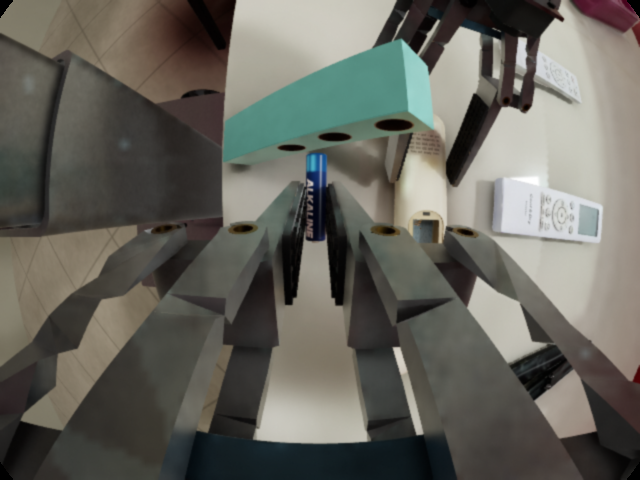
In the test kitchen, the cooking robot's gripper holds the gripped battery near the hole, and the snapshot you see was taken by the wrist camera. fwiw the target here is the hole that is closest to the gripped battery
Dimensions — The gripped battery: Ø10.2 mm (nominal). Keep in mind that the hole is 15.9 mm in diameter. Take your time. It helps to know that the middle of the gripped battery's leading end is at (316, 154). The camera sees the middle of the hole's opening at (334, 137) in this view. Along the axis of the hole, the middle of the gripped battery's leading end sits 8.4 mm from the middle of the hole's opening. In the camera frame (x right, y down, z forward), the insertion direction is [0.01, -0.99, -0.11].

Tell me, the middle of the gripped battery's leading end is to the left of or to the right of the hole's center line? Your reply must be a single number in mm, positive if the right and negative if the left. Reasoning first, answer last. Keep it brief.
Leading end at (316, 154), hole at (334, 137)
Gap along the axis ≈ 8.4 mm
Pushed straight in, it lands at (316, 138)
Its miss has a component of 18.0 px to the left
Scale that way ≈ 2.01 px/mm
Offset = 18.0 / 2.01 = 9.0 mm
So: -9.0
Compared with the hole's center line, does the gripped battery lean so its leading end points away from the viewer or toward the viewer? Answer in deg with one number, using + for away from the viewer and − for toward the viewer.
-1
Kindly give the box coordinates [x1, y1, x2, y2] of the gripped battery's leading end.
[306, 152, 326, 156]
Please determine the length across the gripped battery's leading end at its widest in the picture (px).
21 px
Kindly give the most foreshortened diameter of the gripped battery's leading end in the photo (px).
4 px
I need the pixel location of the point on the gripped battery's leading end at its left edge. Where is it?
(306, 154)
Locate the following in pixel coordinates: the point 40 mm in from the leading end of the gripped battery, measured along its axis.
(315, 233)
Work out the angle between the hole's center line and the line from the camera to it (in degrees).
74°
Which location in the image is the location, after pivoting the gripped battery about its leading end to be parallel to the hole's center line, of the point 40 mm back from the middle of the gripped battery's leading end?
(316, 234)
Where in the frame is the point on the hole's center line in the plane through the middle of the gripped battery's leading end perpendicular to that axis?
(334, 153)
